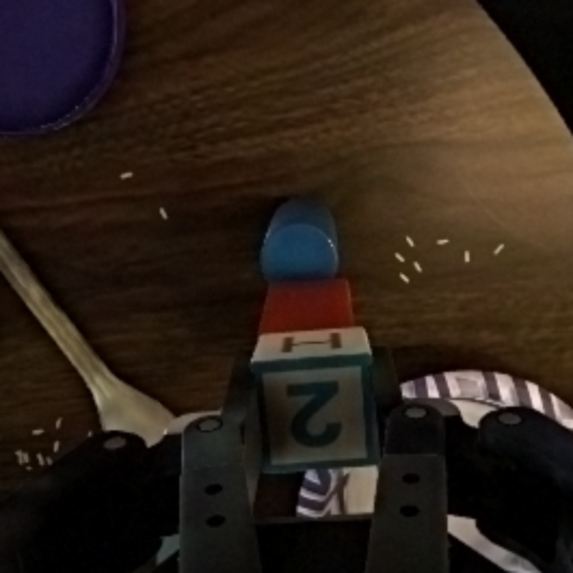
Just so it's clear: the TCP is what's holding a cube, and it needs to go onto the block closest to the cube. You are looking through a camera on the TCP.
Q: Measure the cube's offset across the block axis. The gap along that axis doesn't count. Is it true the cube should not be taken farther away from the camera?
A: No
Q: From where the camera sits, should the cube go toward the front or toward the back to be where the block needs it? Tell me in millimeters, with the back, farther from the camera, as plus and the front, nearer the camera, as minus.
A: +3 mm
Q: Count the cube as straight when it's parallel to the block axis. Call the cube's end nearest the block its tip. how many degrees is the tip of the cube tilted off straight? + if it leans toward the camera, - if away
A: -5.7°
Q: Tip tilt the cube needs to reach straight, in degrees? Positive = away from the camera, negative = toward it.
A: -5.7°
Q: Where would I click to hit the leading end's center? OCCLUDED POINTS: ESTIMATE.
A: [316, 380]
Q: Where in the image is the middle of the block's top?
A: [308, 377]
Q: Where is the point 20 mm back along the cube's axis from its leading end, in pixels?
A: [315, 402]
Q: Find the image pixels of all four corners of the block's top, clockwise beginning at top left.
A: [256, 333], [355, 328], [359, 418], [264, 423]
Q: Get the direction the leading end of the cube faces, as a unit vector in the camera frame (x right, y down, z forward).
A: [0.00, -0.26, 0.97]
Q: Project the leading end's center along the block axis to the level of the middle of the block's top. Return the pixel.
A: [316, 368]
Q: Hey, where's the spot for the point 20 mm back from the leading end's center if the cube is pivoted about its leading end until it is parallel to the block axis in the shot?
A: [315, 409]
